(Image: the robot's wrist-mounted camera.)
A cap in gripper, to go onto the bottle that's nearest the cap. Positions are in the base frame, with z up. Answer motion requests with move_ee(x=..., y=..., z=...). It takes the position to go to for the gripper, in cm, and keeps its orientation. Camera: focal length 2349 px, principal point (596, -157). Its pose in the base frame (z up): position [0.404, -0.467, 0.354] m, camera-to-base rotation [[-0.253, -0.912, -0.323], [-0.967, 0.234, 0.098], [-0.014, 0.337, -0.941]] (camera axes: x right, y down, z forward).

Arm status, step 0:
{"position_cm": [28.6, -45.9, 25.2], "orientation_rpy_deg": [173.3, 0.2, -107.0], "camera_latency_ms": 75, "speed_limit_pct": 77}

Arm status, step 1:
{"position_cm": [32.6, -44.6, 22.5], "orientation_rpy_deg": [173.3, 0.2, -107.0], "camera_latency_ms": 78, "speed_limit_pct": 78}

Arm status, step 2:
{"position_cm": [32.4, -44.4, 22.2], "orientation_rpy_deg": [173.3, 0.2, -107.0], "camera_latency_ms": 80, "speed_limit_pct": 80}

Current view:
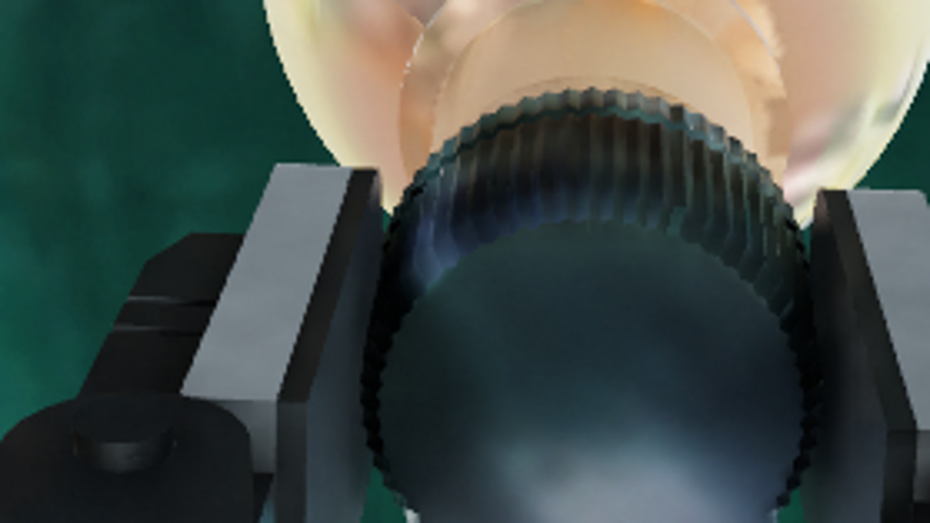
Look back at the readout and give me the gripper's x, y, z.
[32.4, -44.4, 22.2]
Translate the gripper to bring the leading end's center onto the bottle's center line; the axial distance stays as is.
move_ee(x=32.4, y=-44.4, z=22.2)
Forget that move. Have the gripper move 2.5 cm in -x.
move_ee(x=29.9, y=-44.4, z=22.2)
